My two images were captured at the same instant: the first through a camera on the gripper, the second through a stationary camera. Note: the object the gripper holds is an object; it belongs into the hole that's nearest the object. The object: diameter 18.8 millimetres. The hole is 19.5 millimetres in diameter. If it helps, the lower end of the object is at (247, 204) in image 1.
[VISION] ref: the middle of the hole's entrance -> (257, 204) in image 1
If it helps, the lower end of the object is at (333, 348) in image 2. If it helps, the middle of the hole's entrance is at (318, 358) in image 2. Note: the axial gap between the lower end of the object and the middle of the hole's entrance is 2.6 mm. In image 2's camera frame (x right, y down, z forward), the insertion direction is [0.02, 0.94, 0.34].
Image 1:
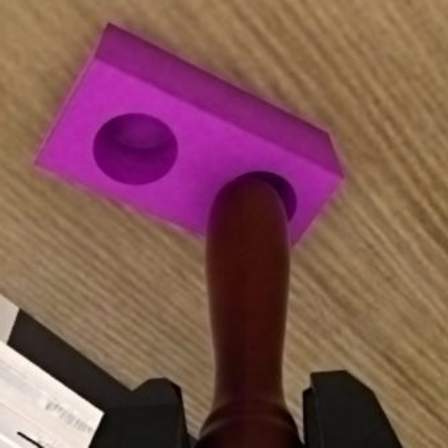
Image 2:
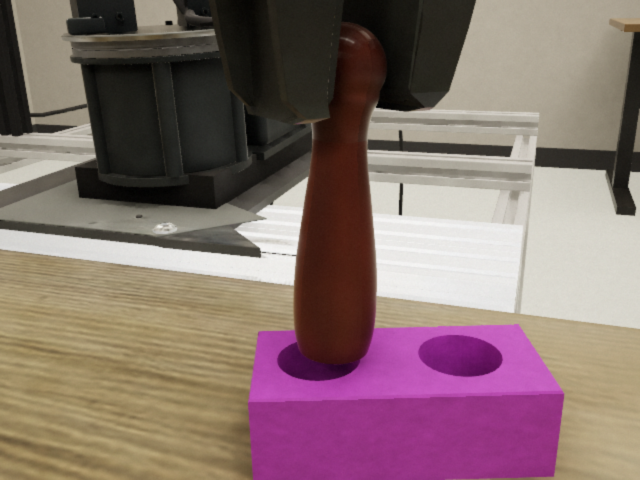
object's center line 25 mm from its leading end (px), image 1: (247, 282)
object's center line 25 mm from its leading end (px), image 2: (336, 246)
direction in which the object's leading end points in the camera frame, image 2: [-0.02, 0.95, 0.30]
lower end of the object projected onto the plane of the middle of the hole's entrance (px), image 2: (333, 358)
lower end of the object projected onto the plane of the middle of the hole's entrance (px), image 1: (246, 198)
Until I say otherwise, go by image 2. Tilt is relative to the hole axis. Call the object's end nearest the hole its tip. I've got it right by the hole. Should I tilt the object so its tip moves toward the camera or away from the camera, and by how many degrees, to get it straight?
Tip away from the camera, 2°
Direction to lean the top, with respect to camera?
Toward the camera.
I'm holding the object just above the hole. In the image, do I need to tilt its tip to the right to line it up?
Yes
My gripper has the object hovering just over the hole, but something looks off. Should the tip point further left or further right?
Further right.
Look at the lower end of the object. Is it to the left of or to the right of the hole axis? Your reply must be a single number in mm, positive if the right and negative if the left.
+3.4
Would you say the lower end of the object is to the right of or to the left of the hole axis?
right
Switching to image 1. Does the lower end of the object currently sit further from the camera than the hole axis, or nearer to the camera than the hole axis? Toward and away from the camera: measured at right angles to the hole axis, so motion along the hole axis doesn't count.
nearer
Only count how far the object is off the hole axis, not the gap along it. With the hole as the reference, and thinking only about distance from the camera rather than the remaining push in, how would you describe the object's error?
Closer to the camera than the target
